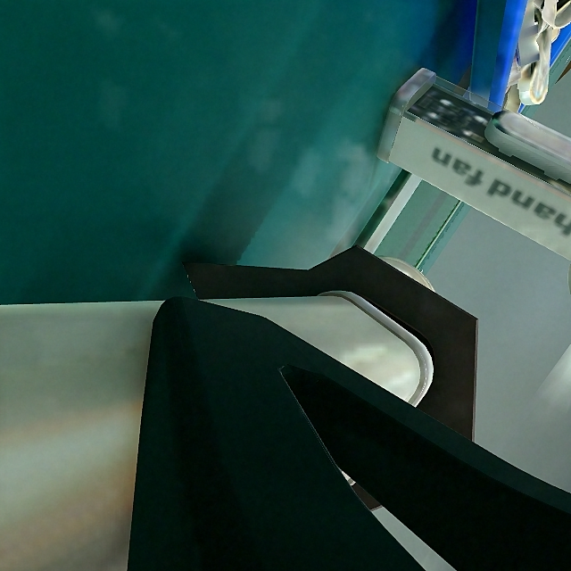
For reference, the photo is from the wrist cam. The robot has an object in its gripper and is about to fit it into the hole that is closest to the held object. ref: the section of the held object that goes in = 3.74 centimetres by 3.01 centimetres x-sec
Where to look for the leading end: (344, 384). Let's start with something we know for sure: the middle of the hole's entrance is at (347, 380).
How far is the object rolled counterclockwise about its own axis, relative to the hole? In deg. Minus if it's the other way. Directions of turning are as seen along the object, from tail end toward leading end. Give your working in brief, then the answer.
Across its leading end, its midline runs from (295, 343) to (398, 430)
Matched to the hole, that would run from (294, 345) to (400, 428)
So it's rolled about 2° clockwise
Final answer: -2
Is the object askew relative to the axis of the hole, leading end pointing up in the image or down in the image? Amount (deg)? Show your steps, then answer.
Leading end at (344, 384)
50 mm back along its center line: (193, 448)
If it were straight, that would be at (290, 412)
The difference has a component of 43.3 px down in the image
At about 8.05 px/mm, that's 43.3 / 8.05 = 5.4 mm
Its tail end leans asin(5.4 / 50) = 6° that way, so its leading end points up in the image
Final answer: up, 6°
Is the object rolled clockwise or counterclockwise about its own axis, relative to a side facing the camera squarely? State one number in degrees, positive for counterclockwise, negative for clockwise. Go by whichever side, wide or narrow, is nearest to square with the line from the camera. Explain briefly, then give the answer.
Across its leading end, its midline runs from (295, 343) to (398, 430)
Square to the camera, that would run from (317, 322) to (372, 450)
So it's rolled about 30° counterclockwise
Final answer: +30
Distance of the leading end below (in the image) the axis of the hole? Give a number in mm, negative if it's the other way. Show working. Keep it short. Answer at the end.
Leading end at (344, 384), hole at (347, 380)
Gap along the axis ≈ 7.4 mm
Pushed straight in, it lands at (348, 382)
Its miss has a component of 1.8 px down in the image
Scale that way ≈ 4.29 px/mm
Offset = 1.8 / 4.29 = 0.4 mm
Final answer: +0.4
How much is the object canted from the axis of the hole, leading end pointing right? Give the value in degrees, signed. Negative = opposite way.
+16
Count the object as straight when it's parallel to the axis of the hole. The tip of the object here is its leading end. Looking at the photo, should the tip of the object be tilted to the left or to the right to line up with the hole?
To the left.
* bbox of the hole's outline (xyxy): [266, 291, 435, 474]
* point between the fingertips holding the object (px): (141, 435)
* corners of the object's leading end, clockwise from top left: (336, 277), (450, 360), (352, 493), (258, 403)
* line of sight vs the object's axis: 26°
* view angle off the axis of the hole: 8°
